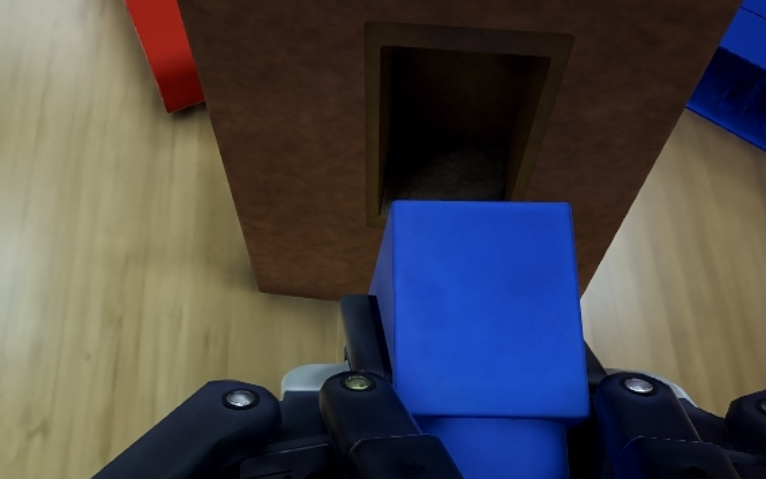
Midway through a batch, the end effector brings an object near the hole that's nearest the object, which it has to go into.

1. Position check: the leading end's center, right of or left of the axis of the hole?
right
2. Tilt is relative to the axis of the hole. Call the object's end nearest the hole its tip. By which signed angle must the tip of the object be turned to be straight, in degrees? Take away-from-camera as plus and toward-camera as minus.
+7°
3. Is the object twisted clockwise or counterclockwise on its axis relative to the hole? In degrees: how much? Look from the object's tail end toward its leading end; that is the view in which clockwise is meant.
5° clockwise
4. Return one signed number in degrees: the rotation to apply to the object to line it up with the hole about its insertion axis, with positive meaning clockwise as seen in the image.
-5
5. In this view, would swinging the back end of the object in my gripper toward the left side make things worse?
No
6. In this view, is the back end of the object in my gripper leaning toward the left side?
No
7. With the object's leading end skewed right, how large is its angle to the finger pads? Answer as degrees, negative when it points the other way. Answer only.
0
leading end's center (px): (449, 265)
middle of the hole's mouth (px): (450, 150)
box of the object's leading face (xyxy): [364, 199, 572, 312]
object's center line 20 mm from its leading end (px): (453, 357)
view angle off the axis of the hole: 54°
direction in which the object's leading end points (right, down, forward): [0.02, -0.95, 0.32]
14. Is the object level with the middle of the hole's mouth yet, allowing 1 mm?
no
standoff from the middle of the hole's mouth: 29.8 mm
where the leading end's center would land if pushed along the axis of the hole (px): (462, 149)
